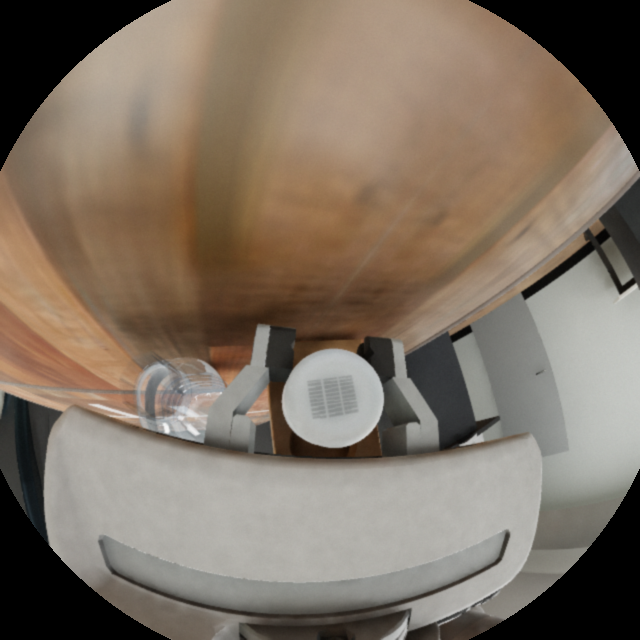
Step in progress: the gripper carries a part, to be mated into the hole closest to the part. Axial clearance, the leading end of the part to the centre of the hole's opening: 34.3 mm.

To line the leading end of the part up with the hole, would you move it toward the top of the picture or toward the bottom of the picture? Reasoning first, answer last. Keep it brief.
Leading end at [325, 401], hole at [324, 443]
Gap along the axis ≈ 34.3 mm
Pushed straight in, it lands at [309, 410]
Its miss has a component of 32.7 px toward the top of the picture
Scale that way ≈ 1.9 px/mm
Offset = 32.7 / 1.9 = 17.2 mm
Answer: Down
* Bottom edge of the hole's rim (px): [324, 476]
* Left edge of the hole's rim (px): [289, 442]
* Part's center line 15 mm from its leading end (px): [334, 397]
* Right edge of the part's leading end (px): [367, 401]
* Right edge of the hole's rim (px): [357, 441]
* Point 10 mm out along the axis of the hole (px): [329, 443]
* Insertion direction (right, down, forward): [-0.22, 0.44, 0.87]
